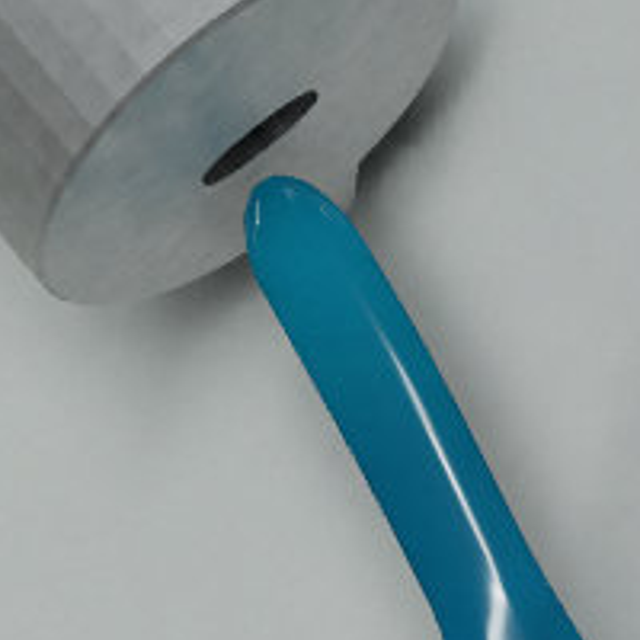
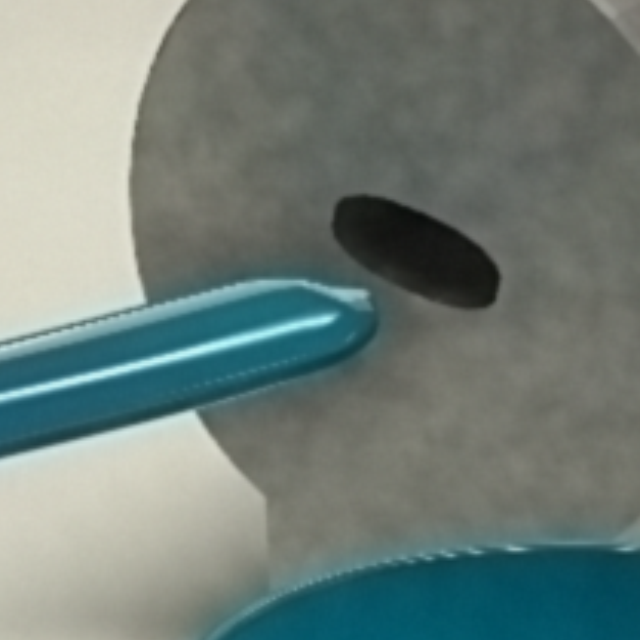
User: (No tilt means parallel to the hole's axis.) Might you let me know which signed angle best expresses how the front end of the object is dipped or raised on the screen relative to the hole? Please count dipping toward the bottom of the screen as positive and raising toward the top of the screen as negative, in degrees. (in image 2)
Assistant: +8°
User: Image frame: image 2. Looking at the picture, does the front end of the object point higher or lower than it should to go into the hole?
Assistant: lower
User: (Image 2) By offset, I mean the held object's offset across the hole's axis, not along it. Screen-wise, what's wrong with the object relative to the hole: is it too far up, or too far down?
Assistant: It's too far down on the screen.
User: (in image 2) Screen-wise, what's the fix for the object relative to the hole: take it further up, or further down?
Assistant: Take it further up on the screen.
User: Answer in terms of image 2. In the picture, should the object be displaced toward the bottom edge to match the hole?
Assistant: No
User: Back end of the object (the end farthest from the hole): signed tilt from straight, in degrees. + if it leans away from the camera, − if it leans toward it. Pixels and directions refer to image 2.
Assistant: 8°
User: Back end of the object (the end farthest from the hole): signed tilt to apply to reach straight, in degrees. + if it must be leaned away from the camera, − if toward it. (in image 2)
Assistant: -8°
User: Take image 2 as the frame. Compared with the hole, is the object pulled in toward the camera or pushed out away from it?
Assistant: Pushed out
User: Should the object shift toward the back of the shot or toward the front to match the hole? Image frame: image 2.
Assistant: Toward the front
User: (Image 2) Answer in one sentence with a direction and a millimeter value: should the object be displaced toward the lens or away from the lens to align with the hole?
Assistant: It should be displaced 4.6 mm toward the lens.
